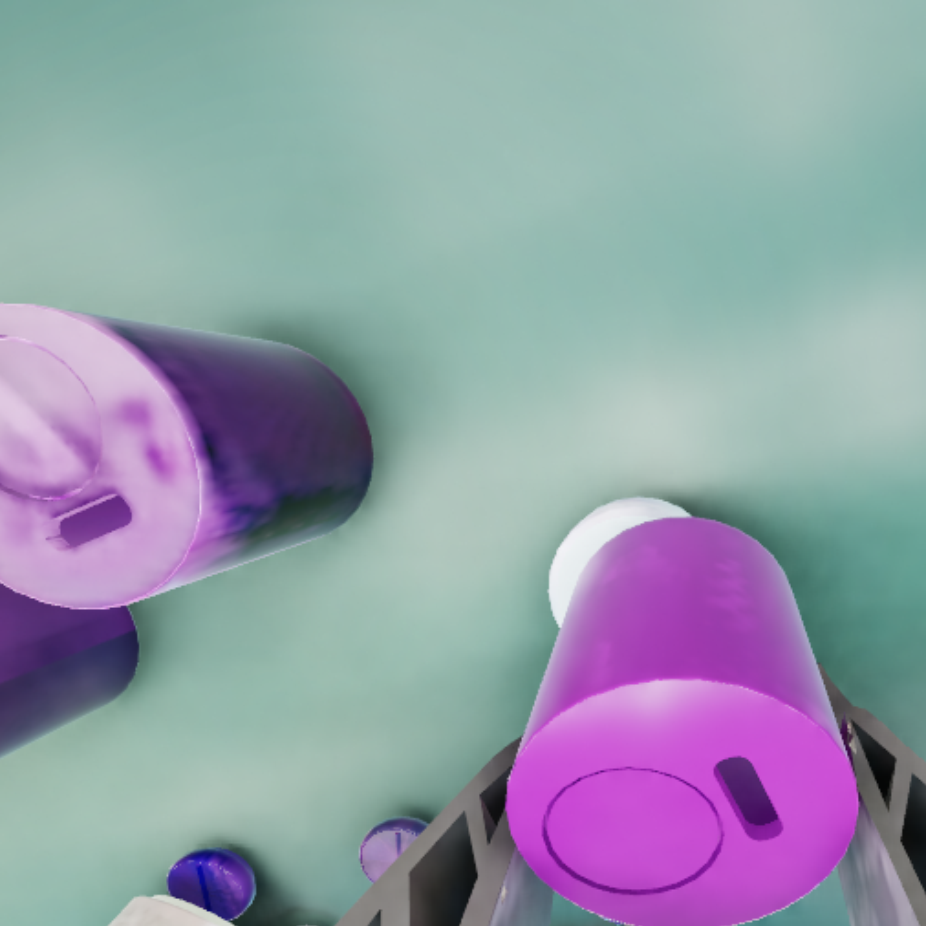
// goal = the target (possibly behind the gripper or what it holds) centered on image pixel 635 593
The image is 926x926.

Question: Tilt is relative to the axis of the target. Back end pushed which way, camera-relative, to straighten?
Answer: Toward the camera.
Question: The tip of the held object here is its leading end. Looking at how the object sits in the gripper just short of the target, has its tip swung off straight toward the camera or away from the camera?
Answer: Its tip has swung 11° toward the camera.
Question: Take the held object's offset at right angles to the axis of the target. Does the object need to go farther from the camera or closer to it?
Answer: Closer to the camera, by 1 mm.
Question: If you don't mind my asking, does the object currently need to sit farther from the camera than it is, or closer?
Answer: closer
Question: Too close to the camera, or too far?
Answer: Too far.
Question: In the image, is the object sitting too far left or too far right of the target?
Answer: Right
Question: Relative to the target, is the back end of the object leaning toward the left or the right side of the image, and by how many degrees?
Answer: Toward the right side, 3 degrees
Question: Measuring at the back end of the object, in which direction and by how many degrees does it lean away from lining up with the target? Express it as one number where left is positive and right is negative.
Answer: -3°
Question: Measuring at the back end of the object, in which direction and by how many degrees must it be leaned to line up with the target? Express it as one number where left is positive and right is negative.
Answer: +3°
